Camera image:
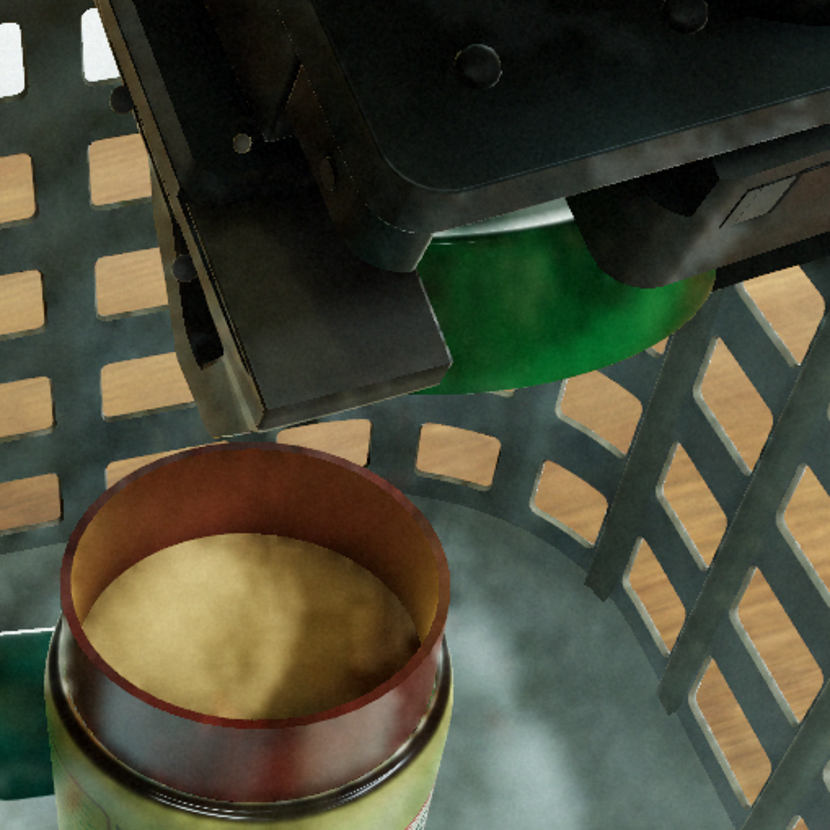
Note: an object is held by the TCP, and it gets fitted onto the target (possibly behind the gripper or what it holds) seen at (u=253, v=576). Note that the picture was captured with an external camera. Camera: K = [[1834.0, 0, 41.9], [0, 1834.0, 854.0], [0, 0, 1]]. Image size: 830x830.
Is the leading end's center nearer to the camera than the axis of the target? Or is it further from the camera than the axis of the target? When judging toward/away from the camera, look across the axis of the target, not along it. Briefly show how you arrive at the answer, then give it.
Leading end at (457, 276), target at (253, 576)
Gap along the axis ≈ 43.3 mm
Pushed straight on, it lands at (419, 506)
Its miss has a component of 85.3 px further from the camera
Scale that way ≈ 4.73 px/mm
Offset = 85.3 / 4.73 = 18.0 mm
So: further

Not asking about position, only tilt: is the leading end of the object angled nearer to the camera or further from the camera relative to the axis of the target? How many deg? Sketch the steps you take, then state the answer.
If it were straight, the object would be seen about 52° from end-on
It's seen about 65° from end-on
Its rear end leans 65 - 52 = 13° further from the camera, so its leading end points nearer to the camera
So: nearer, 13°
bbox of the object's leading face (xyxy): [214, 176, 716, 396]
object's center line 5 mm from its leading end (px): (457, 240)
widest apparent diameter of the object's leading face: 503 px
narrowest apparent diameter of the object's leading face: 217 px
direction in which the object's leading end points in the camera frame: [0.14, 0.74, 0.66]
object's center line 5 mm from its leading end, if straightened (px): (462, 245)
